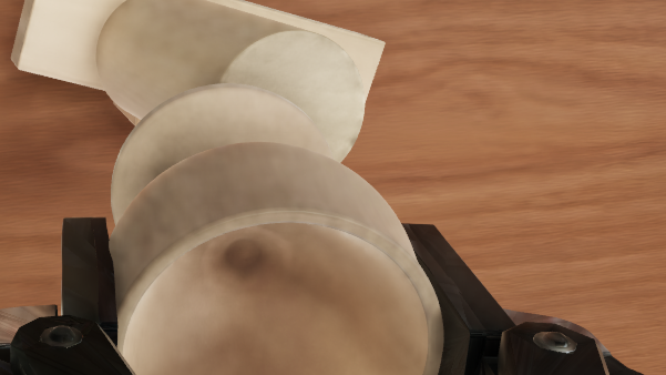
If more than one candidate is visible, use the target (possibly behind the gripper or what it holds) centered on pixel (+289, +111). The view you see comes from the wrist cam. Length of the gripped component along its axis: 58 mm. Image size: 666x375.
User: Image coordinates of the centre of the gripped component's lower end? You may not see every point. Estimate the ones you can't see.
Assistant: (221, 186)
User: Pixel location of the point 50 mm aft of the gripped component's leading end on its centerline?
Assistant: (266, 331)
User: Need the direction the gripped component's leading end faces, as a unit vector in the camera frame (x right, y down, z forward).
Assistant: [-0.04, -0.44, 0.90]
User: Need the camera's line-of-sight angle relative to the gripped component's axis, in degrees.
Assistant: 26°
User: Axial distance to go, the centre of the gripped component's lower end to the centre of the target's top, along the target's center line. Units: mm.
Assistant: 8.0 mm
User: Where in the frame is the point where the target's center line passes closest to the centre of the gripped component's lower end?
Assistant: (305, 120)
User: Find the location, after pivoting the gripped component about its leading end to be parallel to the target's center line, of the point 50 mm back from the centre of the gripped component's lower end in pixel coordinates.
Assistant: (329, 285)
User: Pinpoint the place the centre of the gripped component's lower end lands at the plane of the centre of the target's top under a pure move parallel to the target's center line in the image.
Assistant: (209, 175)
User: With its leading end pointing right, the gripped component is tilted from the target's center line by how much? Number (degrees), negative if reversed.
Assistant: 10
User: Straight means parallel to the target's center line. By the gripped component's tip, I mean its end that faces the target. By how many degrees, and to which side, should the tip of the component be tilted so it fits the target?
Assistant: 10° to the left
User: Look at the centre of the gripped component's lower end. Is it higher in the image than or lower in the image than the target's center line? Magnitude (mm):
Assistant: lower, 11.7 mm
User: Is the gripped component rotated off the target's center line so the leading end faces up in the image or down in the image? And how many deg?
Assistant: up, 8°
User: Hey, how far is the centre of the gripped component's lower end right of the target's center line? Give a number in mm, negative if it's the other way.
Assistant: -15.8
